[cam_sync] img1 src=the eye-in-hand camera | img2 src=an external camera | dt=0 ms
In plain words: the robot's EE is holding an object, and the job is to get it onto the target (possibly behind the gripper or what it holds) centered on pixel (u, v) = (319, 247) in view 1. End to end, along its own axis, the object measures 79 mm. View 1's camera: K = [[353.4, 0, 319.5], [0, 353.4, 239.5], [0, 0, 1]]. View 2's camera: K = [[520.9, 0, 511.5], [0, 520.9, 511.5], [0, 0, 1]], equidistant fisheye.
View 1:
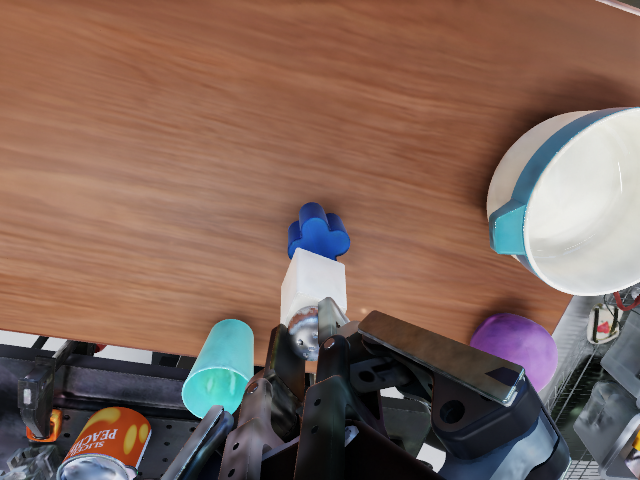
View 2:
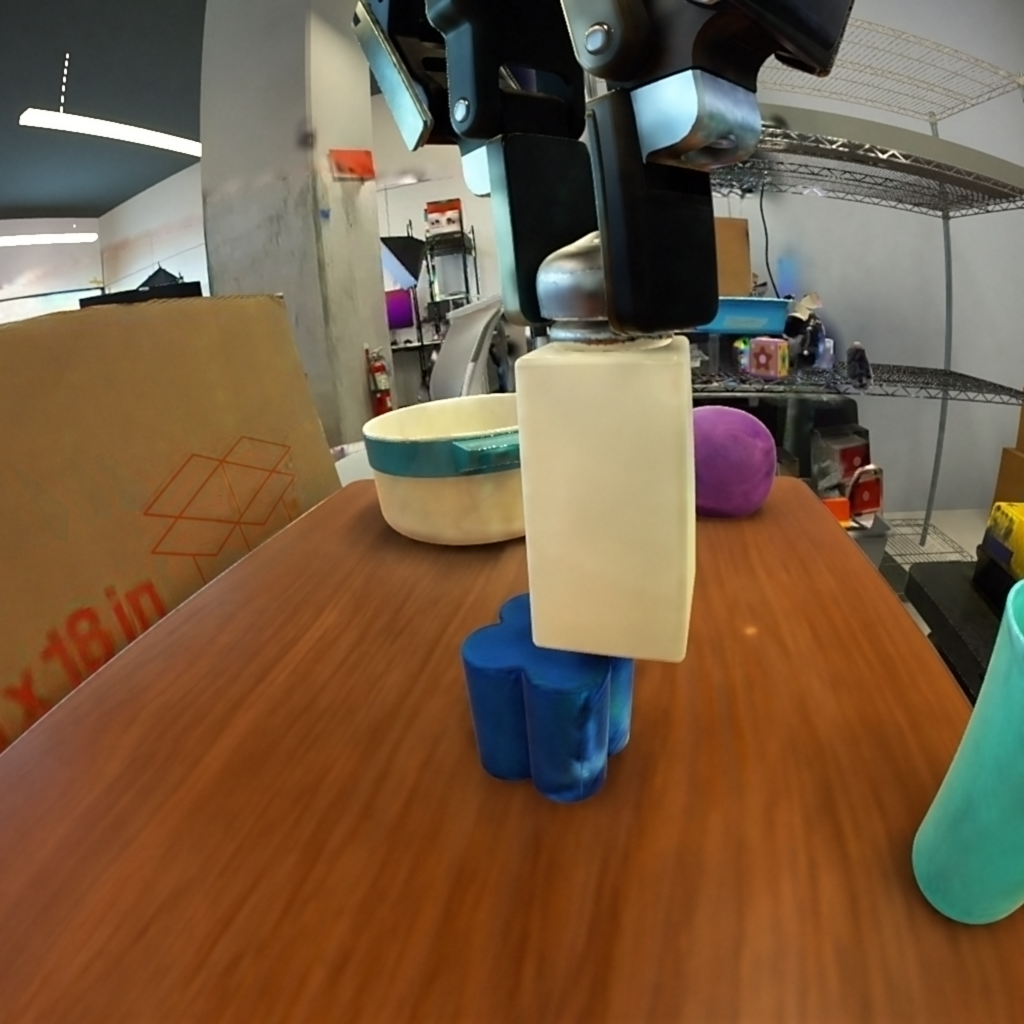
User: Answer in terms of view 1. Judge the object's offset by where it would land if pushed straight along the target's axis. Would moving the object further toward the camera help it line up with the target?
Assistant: Yes
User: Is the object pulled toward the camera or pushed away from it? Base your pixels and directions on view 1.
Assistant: pushed
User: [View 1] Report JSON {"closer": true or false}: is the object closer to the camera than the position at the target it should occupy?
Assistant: {"closer": false}
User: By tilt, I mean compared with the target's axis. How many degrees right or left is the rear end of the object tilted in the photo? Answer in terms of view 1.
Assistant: 4° left.
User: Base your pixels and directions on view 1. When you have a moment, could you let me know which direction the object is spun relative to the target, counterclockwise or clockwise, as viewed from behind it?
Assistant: Counterclockwise
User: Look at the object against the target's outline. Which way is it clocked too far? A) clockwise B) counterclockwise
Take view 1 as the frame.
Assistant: B
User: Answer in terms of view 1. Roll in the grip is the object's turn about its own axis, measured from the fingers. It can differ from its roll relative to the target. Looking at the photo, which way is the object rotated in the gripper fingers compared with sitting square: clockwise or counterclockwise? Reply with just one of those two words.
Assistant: counterclockwise
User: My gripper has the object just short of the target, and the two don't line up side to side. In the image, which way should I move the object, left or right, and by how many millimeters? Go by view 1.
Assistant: Right, 8 mm
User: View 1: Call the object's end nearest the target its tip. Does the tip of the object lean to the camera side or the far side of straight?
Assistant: It leans to the far side, by 2°.
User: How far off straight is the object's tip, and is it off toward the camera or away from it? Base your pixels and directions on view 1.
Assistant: 2°, away from the camera
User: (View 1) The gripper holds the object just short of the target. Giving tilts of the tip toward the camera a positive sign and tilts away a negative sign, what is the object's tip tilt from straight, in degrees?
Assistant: -2°
